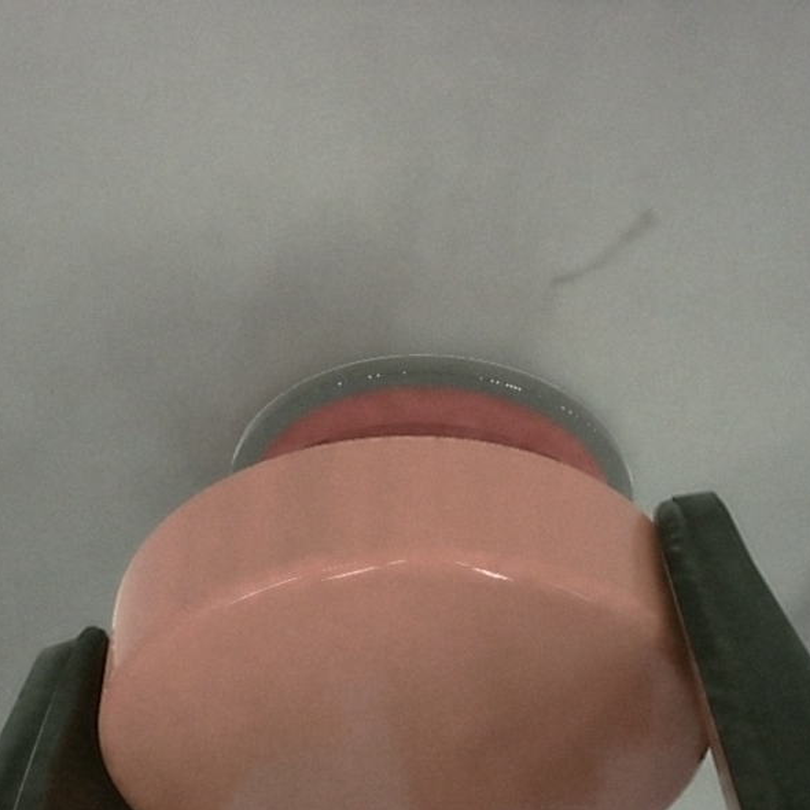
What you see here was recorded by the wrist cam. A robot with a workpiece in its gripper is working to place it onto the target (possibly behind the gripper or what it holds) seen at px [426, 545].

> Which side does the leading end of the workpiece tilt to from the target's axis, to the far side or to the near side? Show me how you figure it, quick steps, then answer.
Leading end at [401, 645]
10 mm back along its center line: [404, 731]
If it were straight, that would be at [395, 737]
The difference has a component of 5.6 px to the near side
At about 4.96 px/mm, that's 5.6 / 4.96 = 1.1 mm
Its back end leans asin(1.1 / 10) = 6° that way, so its leading end points to the far side
Answer: far side

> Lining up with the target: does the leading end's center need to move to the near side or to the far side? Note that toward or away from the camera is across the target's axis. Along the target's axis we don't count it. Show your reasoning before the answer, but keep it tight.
Leading end at [401, 645], target at [426, 545]
Gap along the axis ≈ 32.3 mm
Pushed straight on, it lands at [419, 403]
Its miss has a component of 139.8 px to the near side
Scale that way ≈ 5.11 px/mm
Offset = 139.8 / 5.11 = 27.4 mm
Answer: far side

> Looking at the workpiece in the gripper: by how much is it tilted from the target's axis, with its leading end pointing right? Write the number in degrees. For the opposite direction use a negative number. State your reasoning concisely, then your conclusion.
Leading end at [401, 645]
10 mm back along its center line: [404, 731]
If it were straight, that would be at [395, 737]
The difference has a component of 9.6 px right
At about 10.78 px/mm, that's 9.6 / 10.78 = 0.9 mm
Its back end leans asin(0.9 / 10) = 5° that way, so its leading end points left
Answer: -5

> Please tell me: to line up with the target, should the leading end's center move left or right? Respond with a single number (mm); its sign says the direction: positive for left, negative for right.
-2.1
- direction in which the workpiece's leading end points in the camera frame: [-0.01, -0.73, 0.69]
